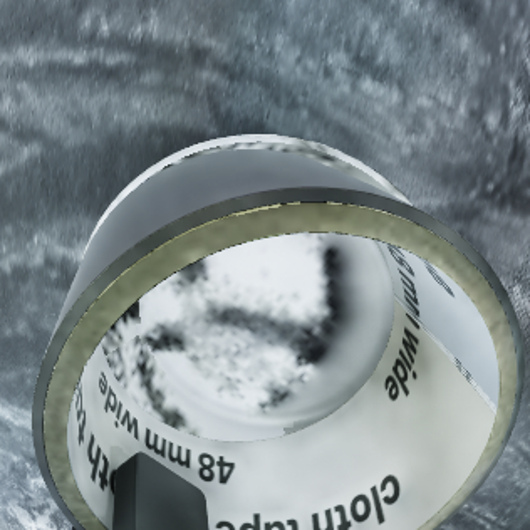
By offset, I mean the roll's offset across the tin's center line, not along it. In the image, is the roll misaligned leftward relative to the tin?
Yes
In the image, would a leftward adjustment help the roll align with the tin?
No
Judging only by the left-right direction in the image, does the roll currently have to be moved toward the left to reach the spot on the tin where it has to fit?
No
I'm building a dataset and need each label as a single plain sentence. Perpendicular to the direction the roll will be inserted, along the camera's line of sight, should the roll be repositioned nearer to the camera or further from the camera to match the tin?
It should be repositioned further from the camera.
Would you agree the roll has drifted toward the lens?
Yes
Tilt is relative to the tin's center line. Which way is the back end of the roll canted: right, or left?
It's canted right.
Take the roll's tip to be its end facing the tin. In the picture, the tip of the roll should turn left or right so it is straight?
right
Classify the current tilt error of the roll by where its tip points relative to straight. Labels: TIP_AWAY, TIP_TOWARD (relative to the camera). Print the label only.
TIP_TOWARD
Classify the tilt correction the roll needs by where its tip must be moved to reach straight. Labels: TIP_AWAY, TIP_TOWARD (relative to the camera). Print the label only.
TIP_AWAY
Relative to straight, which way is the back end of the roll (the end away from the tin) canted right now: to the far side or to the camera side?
Far side
